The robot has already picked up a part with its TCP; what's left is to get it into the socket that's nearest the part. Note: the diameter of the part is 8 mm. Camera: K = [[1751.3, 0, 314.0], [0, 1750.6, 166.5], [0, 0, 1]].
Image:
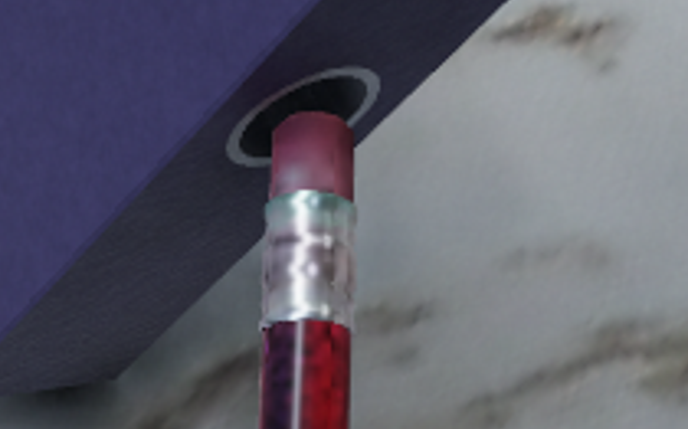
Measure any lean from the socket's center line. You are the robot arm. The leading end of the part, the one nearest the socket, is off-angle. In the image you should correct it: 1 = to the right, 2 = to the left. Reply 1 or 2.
2
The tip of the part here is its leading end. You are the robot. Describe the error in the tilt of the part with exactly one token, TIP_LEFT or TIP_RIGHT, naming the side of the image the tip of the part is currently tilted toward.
TIP_RIGHT
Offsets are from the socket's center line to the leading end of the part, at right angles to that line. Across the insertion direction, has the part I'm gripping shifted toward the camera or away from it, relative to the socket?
It has shifted toward the camera.
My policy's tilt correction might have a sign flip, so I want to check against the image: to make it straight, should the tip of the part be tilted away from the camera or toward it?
The tip should be tilted toward the camera.
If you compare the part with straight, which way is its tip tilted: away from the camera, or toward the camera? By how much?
Away from the camera, 6 degrees
